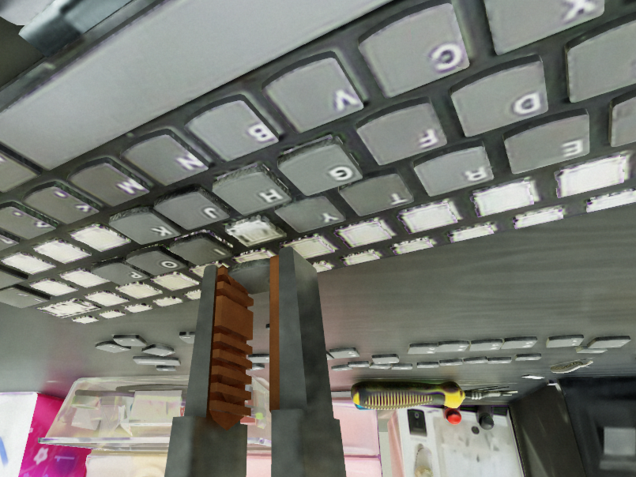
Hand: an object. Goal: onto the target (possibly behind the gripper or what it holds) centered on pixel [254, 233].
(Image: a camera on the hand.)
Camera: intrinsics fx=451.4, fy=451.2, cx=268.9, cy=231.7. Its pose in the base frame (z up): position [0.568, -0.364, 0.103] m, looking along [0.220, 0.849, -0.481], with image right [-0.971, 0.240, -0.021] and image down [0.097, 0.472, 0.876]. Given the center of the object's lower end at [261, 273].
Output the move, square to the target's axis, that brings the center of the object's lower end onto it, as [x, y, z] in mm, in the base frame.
[2.4, -0.3, 0.0]
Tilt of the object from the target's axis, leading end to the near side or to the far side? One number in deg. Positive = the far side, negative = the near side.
+4
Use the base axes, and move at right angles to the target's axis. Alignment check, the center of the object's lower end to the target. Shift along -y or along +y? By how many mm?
-y, 0.3 mm
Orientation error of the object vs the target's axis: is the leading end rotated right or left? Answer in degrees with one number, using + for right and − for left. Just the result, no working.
+1
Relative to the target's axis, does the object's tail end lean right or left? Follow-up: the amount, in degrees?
Left, 1°
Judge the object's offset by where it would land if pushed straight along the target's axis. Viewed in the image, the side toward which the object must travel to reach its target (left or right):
Left
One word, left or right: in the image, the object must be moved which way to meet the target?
left
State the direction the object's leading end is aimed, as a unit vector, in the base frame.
[-0.01, 0.07, -1.00]
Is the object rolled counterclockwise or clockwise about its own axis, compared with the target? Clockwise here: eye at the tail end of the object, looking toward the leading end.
Clockwise
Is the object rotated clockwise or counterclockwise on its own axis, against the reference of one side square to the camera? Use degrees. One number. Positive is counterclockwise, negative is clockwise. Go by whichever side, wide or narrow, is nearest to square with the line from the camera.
+30
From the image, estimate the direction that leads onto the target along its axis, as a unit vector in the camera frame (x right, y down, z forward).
[0.02, -0.88, 0.48]
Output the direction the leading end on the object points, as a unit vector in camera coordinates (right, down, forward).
[0.04, -0.84, 0.54]
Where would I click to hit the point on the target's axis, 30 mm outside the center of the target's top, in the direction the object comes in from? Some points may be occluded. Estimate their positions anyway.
[250, 334]
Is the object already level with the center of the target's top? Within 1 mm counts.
No
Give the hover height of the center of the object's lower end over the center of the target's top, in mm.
12.8 mm
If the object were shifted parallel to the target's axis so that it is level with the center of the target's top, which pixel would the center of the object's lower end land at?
[262, 233]
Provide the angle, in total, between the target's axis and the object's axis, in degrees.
4°
